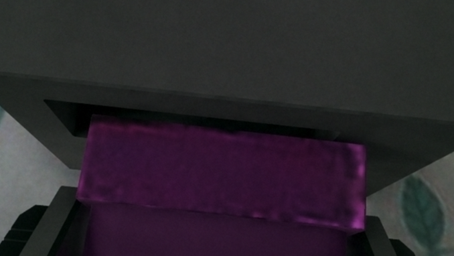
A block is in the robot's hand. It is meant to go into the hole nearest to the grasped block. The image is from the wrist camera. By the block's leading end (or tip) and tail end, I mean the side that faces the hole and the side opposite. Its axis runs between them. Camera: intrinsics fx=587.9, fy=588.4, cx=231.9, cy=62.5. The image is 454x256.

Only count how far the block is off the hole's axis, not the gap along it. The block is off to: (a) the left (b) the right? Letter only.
b
